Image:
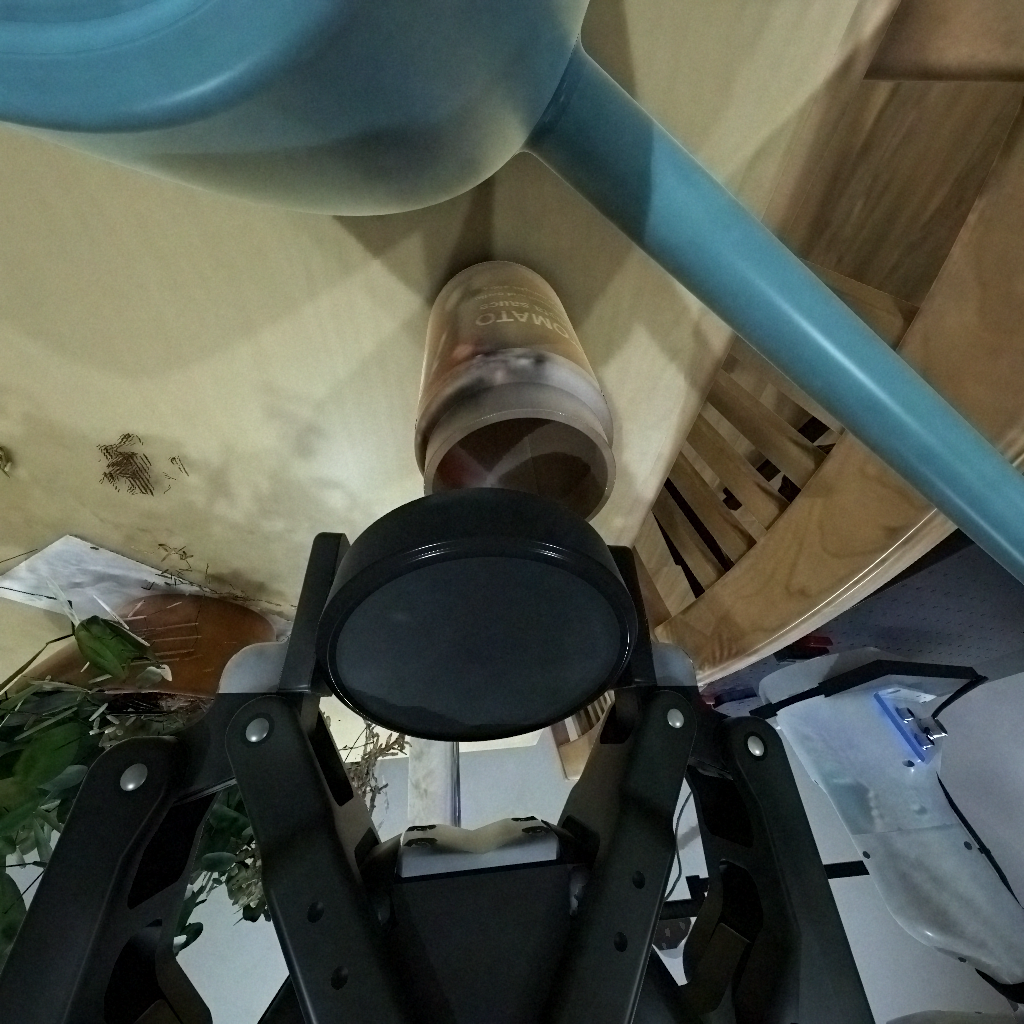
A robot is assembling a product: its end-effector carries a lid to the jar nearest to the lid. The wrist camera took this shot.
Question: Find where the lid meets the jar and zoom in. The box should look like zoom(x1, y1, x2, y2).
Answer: zoom(210, 250, 720, 760)
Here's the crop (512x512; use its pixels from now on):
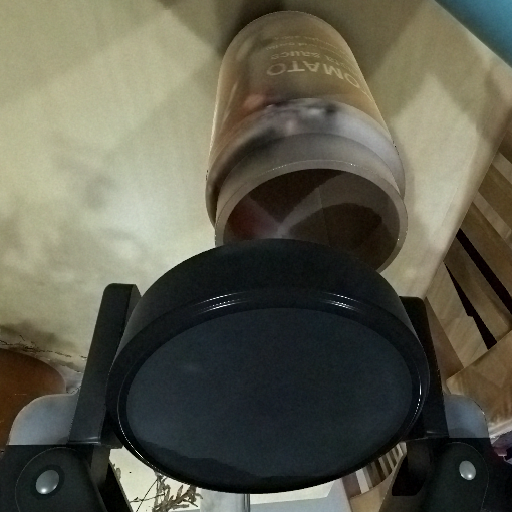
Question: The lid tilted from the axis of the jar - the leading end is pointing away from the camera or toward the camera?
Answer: away
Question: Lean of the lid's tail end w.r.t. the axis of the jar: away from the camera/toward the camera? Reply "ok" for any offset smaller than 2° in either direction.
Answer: toward
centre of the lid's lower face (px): (272, 357)
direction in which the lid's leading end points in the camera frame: [-0.10, -0.55, 0.83]
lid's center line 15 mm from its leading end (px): (274, 405)
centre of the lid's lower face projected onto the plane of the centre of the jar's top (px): (267, 244)
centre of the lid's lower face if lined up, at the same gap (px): (329, 354)
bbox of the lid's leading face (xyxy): [125, 238, 407, 439]
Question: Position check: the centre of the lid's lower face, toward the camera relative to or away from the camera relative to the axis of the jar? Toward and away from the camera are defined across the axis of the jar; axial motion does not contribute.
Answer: toward
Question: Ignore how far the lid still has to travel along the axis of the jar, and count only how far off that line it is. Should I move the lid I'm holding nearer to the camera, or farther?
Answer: I should move it farther.
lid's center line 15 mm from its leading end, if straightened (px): (274, 413)
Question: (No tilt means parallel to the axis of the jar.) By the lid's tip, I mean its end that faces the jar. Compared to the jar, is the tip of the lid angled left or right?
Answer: Left.
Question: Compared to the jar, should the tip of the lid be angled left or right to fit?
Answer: Right.
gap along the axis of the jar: 42.8 mm
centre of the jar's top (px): (312, 243)
